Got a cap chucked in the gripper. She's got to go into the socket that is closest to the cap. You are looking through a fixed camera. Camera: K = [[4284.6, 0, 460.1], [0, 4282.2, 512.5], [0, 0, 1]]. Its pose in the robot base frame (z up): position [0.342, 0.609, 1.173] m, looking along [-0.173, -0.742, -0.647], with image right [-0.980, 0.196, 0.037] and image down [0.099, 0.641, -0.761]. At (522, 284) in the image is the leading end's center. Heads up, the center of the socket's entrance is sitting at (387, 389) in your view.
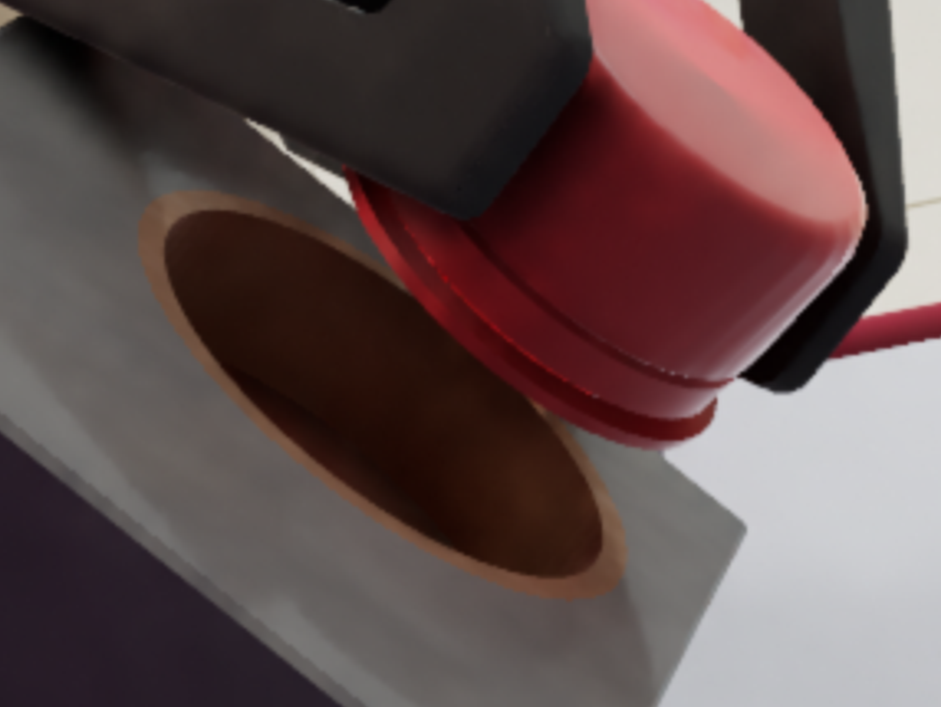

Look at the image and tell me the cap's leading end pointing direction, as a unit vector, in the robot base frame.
[0.60, -0.01, -0.80]
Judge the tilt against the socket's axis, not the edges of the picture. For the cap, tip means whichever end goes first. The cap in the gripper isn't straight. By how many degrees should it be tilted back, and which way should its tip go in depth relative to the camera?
4°, tip toward the camera
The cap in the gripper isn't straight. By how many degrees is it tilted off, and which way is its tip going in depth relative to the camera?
4°, tip away from the camera
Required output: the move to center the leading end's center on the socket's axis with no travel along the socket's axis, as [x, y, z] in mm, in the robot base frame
[2.0, -1.5, 1.3]
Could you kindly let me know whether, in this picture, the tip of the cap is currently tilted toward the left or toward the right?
The tip is tilted toward the left.
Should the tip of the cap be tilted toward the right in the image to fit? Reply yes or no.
yes
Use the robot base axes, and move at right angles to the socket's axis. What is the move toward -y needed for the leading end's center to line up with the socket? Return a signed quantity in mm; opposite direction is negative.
2
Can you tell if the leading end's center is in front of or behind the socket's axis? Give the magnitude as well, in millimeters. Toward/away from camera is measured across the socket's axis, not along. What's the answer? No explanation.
0 mm
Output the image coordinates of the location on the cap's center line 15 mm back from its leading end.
(657, 135)
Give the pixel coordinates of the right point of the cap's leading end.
(695, 438)
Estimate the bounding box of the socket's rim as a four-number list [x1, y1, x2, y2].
[165, 209, 603, 576]
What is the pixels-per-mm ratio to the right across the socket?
14.0
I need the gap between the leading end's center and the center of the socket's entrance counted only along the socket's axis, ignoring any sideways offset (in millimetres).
13
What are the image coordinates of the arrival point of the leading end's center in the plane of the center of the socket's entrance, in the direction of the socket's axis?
(418, 414)
